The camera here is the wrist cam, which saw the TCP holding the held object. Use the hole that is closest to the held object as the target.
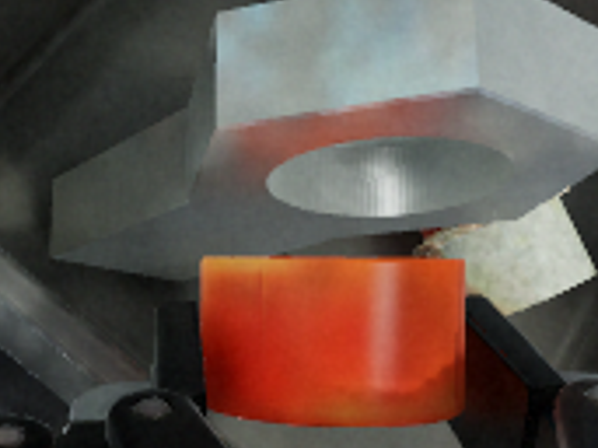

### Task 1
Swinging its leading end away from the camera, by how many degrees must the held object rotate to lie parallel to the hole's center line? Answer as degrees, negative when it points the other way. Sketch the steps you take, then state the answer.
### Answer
If it were straight, the held object would be seen about 76° from end-on
It's seen about 90° from end-on
Its tail end leans 90 - 76 = 14° further from the camera, so its leading end points nearer to the camera
Final answer: 14

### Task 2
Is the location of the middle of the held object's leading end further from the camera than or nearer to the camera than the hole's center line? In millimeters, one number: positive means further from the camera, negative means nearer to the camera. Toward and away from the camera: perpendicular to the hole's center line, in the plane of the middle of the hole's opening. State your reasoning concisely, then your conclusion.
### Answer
Leading end at (330, 257), hole at (387, 181)
Gap along the axis ≈ 18.1 mm
Pushed straight in, it lands at (328, 154)
Its miss has a component of 29.4 px nearer to the camera
Scale that way ≈ 1.91 px/mm
Offset = 29.4 / 1.91 = 15.4 mm
Final answer: -15.4

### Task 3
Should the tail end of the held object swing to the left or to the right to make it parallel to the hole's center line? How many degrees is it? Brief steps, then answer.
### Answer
Leading end at (330, 257)
20 mm back along its center line: (329, 378)
If it were straight, that would be at (333, 378)
The difference has a component of 5.4 px to the left
At about 6.21 px/mm, that's 5.4 / 6.21 = 0.9 mm
Its tail end leans asin(0.9 / 20) = 3° that way, so its leading end points to the right
Final answer: 3° right

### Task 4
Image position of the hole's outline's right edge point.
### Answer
(513, 174)

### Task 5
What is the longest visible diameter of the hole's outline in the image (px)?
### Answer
247

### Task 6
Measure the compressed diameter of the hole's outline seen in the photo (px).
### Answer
78

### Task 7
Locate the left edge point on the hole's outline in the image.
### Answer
(267, 187)

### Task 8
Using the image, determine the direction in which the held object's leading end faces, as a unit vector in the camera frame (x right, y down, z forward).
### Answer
[0.01, -1.00, -0.02]

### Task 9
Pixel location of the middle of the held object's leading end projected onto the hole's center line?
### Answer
(391, 277)
